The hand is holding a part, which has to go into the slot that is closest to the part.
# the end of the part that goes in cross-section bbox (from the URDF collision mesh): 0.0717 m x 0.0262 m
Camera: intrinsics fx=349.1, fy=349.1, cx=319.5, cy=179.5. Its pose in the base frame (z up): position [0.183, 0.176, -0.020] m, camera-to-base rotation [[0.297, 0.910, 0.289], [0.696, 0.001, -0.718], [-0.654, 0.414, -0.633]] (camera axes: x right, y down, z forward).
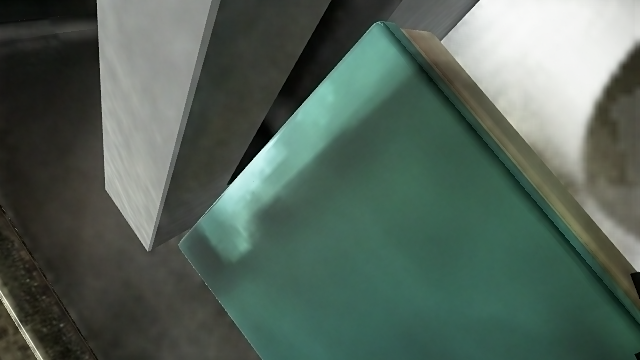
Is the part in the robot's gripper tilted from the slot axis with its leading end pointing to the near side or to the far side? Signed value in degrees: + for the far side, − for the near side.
-2
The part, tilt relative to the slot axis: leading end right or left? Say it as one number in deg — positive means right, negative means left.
-1
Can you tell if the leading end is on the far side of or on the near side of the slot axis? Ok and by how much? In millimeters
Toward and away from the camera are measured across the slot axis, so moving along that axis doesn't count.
15.5 mm to the near side
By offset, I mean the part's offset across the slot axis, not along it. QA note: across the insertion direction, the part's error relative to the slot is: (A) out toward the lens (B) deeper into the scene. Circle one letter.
A
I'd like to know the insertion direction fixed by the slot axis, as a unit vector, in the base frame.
[-0.87, -0.49, 0.00]
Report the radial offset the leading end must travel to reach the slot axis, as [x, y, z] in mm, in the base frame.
[2.5, -4.4, -17.6]
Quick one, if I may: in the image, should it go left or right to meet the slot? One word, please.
right
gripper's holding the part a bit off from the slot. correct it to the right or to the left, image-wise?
to the right
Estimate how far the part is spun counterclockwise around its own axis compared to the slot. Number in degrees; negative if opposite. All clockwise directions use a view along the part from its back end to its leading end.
-14
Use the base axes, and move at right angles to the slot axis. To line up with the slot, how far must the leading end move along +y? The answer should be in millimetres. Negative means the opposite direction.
-4.4
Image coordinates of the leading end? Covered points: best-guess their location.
[282, 149]
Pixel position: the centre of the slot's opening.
[300, 106]
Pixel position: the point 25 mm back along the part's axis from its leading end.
[353, 240]
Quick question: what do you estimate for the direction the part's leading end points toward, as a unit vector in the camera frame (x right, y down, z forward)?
[-0.62, -0.78, 0.07]
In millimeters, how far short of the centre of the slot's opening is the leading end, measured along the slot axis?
10.0 mm
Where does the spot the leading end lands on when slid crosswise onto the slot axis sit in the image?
[323, 135]
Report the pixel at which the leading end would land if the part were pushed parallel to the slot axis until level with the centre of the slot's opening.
[255, 114]
